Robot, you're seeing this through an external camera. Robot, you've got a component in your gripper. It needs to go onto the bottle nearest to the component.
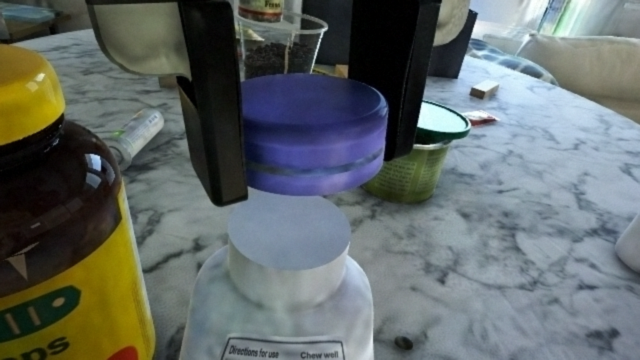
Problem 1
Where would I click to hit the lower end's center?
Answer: [302, 153]
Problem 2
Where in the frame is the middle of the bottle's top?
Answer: [290, 224]
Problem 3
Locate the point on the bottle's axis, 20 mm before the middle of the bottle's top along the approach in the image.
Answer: [296, 164]
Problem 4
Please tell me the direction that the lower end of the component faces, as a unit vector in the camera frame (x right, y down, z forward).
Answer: [-0.02, 0.86, 0.51]
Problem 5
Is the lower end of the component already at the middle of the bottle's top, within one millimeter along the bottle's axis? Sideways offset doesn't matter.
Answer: No
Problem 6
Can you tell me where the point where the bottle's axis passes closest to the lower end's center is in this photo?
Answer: [297, 150]
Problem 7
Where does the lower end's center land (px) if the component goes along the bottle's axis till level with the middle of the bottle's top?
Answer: [294, 227]
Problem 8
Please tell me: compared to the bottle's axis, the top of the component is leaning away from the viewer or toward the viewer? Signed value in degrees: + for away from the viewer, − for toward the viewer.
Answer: 3
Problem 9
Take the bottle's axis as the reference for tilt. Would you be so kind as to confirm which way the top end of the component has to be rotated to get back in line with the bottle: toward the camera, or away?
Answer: Toward
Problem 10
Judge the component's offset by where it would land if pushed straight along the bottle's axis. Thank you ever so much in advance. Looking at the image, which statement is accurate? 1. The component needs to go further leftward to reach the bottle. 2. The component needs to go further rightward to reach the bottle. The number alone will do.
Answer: 1
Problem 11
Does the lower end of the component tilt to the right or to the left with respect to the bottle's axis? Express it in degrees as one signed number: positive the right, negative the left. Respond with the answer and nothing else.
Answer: 6
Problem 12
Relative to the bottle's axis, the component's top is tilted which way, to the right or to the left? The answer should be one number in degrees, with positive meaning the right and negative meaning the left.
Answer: -6
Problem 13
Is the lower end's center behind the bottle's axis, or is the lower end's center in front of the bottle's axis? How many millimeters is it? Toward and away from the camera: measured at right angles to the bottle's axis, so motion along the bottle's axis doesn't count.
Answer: 1.3 mm in front
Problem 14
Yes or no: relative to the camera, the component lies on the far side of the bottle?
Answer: No
